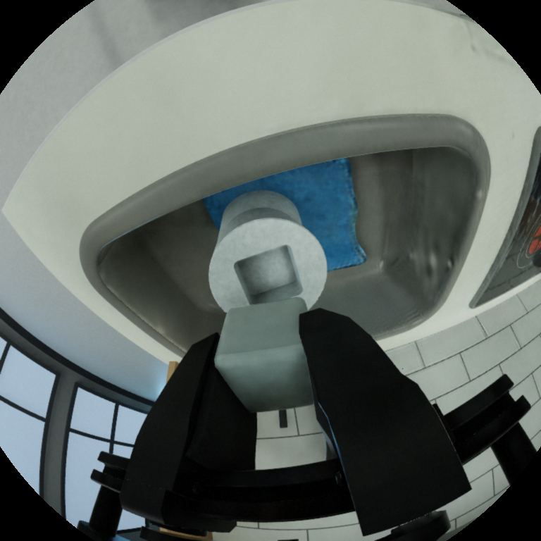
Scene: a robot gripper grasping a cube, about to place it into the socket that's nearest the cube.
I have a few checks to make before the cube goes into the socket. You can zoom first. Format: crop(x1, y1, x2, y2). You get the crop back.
crop(100, 210, 340, 450)
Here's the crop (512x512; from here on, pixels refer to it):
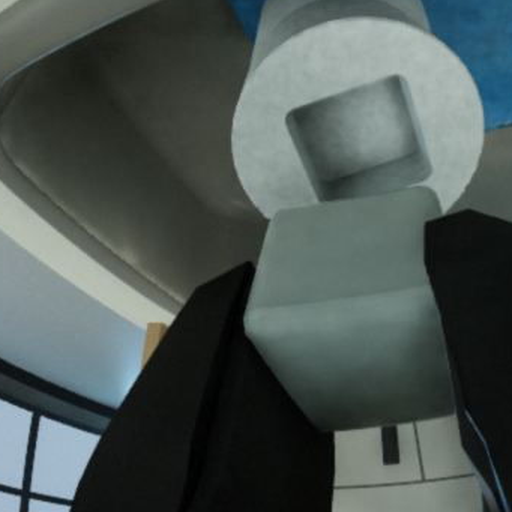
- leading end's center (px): (366, 257)
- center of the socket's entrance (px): (362, 147)
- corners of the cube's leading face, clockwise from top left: (269, 206), (433, 177), (449, 298), (311, 319)
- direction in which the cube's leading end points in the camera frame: [-0.01, -0.39, 0.92]
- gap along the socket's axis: 3.5 cm
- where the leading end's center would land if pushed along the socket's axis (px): (345, 156)
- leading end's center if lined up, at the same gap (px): (390, 244)
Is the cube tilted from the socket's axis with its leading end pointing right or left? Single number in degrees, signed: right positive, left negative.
6
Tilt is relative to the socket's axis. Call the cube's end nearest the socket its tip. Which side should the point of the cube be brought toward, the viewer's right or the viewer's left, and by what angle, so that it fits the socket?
The viewer's left, 6°
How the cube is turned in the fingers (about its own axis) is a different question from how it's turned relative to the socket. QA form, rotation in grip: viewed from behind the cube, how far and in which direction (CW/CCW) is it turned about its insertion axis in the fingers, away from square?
8° CW
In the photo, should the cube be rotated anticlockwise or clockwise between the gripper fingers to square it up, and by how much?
It should be rotated 8° anticlockwise between the fingers.
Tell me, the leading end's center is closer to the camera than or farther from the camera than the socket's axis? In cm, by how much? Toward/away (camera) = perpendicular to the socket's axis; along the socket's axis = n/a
0.1 cm farther
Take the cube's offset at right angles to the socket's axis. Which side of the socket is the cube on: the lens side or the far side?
the far side
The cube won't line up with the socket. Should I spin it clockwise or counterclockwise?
Spin it 6° counterclockwise.
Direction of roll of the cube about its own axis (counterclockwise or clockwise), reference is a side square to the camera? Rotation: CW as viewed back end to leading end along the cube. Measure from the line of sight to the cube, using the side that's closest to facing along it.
counterclockwise
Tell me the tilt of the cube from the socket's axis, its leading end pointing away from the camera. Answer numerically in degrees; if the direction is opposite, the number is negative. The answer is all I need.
2
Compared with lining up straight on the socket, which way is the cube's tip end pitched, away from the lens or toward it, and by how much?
Away from the lens, 2°
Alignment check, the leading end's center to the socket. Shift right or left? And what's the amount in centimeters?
0.4 cm right
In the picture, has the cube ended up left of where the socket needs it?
Yes
